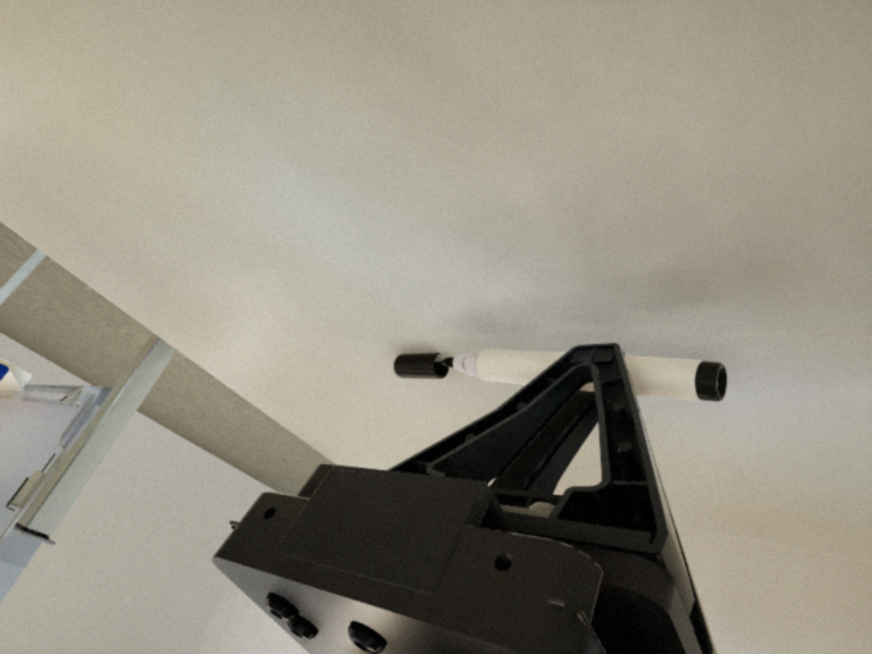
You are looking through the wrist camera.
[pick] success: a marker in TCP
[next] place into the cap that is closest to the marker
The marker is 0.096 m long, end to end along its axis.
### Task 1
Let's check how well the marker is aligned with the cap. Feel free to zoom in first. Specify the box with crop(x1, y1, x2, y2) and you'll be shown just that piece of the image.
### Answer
crop(360, 310, 510, 460)
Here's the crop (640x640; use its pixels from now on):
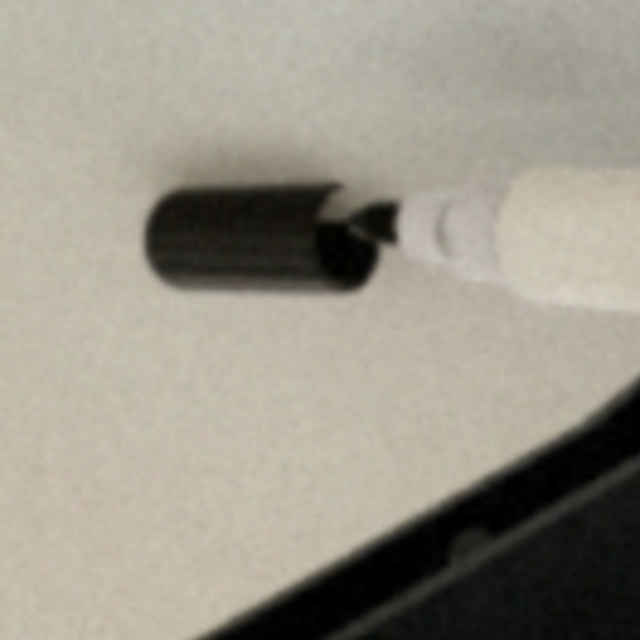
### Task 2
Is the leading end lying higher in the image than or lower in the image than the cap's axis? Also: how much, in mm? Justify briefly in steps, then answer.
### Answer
Leading end at (352, 220), cap at (348, 237)
Gap along the axis ≈ 10.2 mm
Pushed straight in, it lands at (265, 222)
Its miss has a component of 16.7 px up in the image
Scale that way ≈ 10.87 px/mm
Offset = 16.7 / 10.87 = 1.5 mm
Answer: higher, 1.5 mm
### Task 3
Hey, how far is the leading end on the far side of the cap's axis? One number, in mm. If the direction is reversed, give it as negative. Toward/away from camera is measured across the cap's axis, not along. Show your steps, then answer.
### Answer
Leading end at (352, 220), cap at (348, 237)
Gap along the axis ≈ 10.2 mm
Pushed straight in, it lands at (265, 222)
Its miss has a component of 83.6 px towards the camera
Scale that way ≈ 6.96 px/mm
Offset = 83.6 / 6.96 = 12.0 mm
Answer: -12.0
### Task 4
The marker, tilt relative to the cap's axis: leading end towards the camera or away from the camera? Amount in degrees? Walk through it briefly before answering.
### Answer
If it were straight, the marker would be seen about 51° from end-on
It's seen about 48° from end-on
Its tail end leans 51 - 48 = 3° towards the camera, so its leading end points away from the camera
Answer: away, 3°
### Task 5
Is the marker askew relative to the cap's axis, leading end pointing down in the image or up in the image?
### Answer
up
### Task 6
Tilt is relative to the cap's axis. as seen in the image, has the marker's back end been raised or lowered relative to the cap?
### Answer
it's been lowered.
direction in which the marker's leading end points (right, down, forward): [-0.73, -0.01, 0.68]
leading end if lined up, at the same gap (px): (435, 236)
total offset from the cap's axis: 12.1 mm
